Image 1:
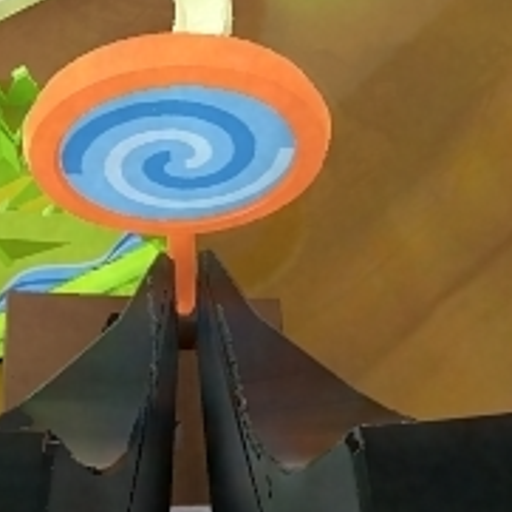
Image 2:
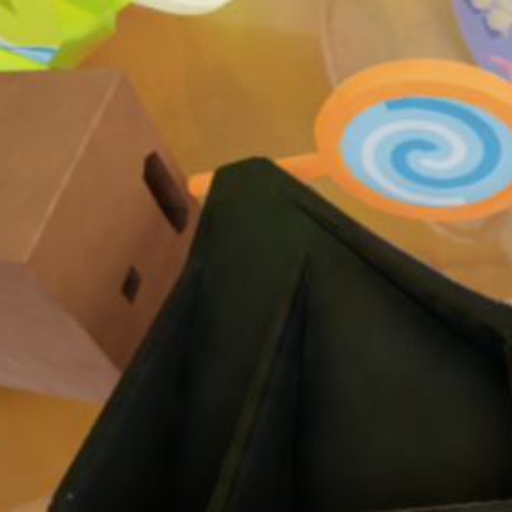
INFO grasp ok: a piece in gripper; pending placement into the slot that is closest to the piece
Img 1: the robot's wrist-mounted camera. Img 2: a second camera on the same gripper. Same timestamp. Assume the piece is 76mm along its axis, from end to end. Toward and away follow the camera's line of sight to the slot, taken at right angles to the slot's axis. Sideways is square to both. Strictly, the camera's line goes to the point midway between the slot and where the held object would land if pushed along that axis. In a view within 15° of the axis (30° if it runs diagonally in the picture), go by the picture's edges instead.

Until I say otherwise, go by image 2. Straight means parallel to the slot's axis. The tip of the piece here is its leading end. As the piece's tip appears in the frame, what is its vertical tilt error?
Tip tilted down

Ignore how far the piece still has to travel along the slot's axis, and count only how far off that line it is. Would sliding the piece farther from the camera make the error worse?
Yes

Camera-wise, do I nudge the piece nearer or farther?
nearer

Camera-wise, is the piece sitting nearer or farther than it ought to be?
farther

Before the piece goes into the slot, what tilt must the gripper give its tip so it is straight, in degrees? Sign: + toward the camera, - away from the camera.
+7°

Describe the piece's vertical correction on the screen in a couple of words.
Move it down

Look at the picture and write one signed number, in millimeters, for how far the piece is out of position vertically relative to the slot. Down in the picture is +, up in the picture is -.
-1.7 mm

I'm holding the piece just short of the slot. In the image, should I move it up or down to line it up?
down
